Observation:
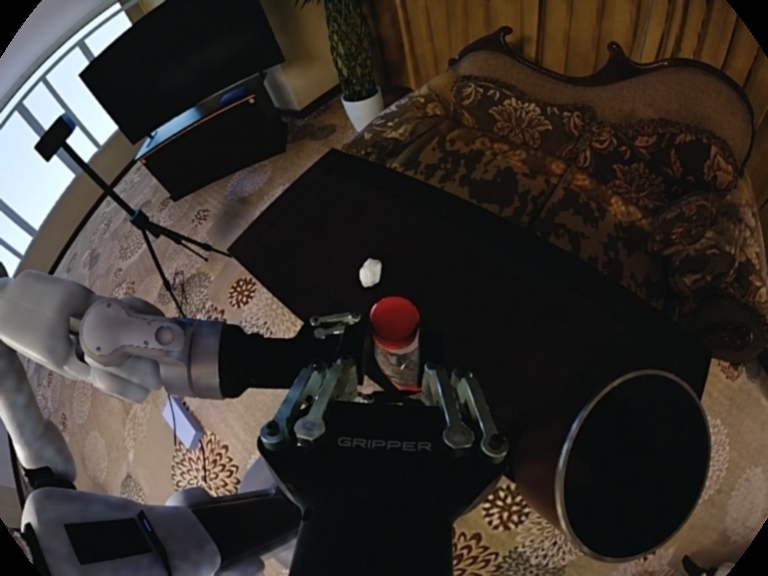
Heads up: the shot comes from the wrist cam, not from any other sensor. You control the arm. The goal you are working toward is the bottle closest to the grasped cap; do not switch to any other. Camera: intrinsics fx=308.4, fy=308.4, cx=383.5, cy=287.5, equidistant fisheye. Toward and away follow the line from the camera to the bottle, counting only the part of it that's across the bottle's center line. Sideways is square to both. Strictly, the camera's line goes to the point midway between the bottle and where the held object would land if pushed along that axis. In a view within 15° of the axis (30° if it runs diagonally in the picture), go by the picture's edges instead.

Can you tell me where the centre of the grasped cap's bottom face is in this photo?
[394, 327]

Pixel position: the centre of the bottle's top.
[400, 332]

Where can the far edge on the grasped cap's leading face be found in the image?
[384, 307]

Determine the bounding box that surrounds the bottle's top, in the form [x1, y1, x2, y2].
[379, 312, 421, 353]

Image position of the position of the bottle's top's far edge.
[391, 314]

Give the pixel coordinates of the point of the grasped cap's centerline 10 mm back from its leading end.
[394, 322]

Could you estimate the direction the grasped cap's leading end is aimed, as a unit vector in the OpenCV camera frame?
[0.02, 0.45, 0.89]

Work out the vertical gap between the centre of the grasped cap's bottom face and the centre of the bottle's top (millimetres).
31.0

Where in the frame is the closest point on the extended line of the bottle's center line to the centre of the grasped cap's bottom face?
[393, 317]

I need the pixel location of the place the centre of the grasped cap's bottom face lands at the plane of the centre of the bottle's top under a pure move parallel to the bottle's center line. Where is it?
[401, 341]

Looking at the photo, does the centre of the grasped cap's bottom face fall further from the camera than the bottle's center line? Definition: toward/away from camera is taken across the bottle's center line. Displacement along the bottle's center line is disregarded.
No

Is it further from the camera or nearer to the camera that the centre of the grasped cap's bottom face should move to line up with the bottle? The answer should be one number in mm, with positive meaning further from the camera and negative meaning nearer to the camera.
6.8

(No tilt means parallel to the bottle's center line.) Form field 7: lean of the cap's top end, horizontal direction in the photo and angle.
Right, 9°

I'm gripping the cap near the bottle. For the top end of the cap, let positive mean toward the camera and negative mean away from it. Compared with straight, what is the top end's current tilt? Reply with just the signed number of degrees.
5

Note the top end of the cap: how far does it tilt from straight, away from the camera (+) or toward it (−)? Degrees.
-5°

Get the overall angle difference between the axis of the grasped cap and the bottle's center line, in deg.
11
